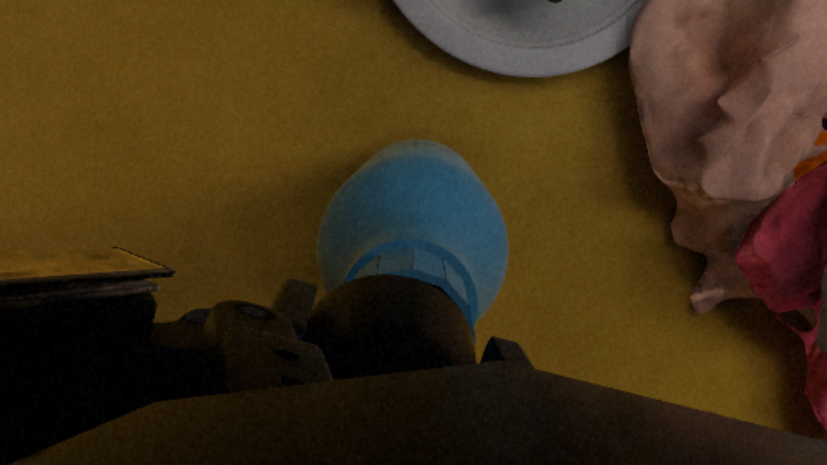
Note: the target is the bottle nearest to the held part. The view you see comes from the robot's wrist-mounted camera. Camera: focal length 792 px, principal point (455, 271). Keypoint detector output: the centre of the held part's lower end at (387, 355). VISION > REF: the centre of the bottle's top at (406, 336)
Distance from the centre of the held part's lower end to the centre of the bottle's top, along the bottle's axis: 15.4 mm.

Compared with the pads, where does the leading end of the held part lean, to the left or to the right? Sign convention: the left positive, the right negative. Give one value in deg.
-0.1

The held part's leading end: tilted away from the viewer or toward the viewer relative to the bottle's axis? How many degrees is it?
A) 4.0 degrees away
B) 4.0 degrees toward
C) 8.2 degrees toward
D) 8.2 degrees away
C

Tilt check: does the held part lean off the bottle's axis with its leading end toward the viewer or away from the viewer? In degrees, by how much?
8.2 degrees toward

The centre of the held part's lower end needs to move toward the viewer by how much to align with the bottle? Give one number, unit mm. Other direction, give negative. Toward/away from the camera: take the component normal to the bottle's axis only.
0

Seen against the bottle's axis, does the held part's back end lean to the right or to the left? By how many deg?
0.5 degrees left
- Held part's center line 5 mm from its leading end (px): (385, 366)
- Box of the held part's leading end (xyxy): [298, 274, 474, 430]
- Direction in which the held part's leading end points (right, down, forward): [-0.03, -0.36, 0.93]
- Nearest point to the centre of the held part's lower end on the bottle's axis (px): (406, 358)
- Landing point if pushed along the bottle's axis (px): (389, 333)
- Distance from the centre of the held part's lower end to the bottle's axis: 4 mm
